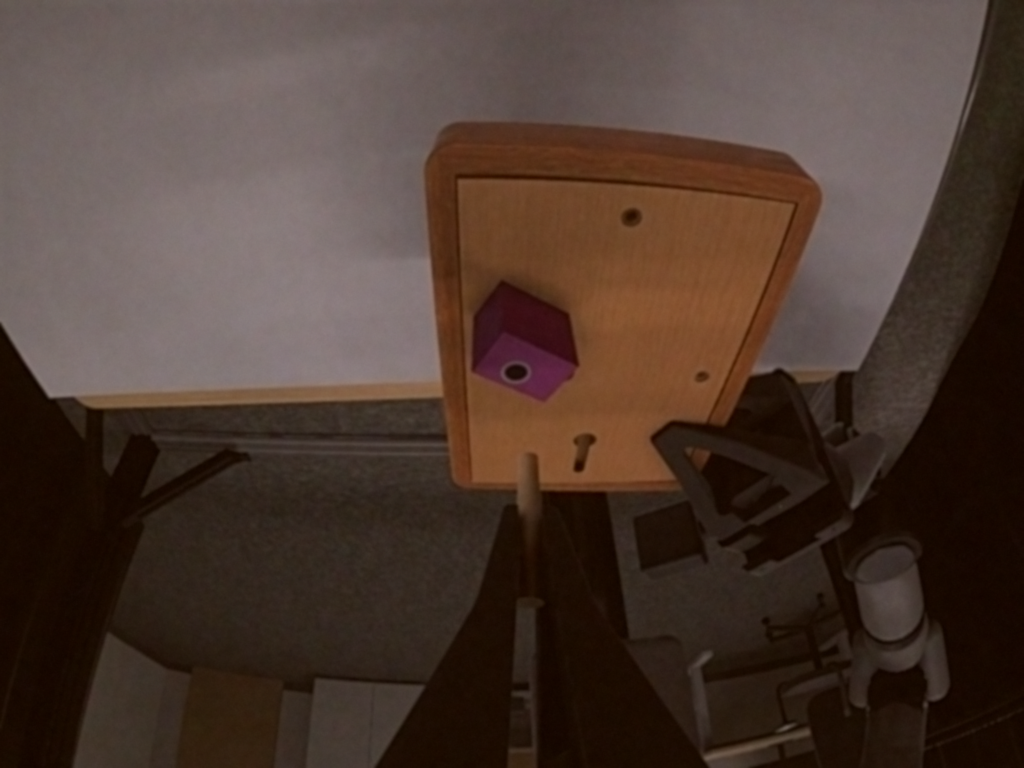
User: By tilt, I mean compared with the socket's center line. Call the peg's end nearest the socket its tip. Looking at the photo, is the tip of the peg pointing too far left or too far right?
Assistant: It's pointing too far right.
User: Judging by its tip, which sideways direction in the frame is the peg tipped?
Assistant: Right
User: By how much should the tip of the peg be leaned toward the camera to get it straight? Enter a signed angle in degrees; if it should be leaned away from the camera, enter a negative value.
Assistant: -2.6°
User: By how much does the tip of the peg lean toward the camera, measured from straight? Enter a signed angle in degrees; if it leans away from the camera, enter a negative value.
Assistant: 2.6°
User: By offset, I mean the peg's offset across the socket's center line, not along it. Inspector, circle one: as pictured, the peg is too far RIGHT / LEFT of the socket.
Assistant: Right
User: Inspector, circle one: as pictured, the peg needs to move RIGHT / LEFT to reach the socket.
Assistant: Left
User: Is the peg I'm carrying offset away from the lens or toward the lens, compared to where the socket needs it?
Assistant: It's offset away from the lens.
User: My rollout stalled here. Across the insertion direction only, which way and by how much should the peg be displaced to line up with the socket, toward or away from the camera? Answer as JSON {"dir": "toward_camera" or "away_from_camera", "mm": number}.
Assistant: {"dir": "toward_camera", "mm": 6}
